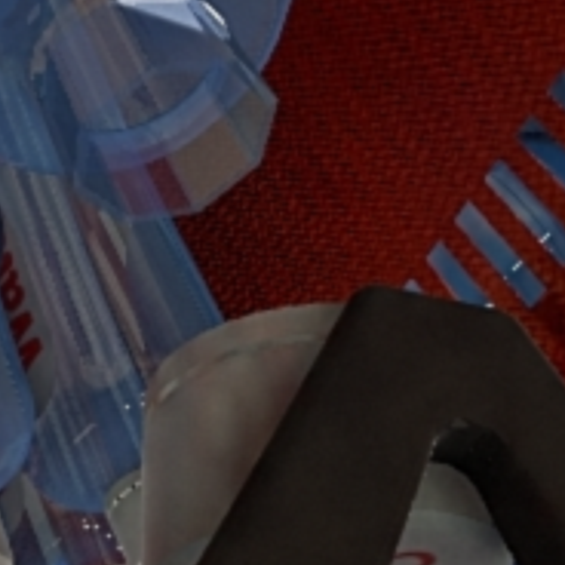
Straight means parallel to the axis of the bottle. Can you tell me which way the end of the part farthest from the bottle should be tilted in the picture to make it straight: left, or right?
Right
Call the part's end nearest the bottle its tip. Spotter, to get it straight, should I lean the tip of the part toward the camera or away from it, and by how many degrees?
Toward the camera, 11°
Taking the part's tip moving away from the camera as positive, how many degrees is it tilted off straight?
11°
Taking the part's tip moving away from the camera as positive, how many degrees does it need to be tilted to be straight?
-11°
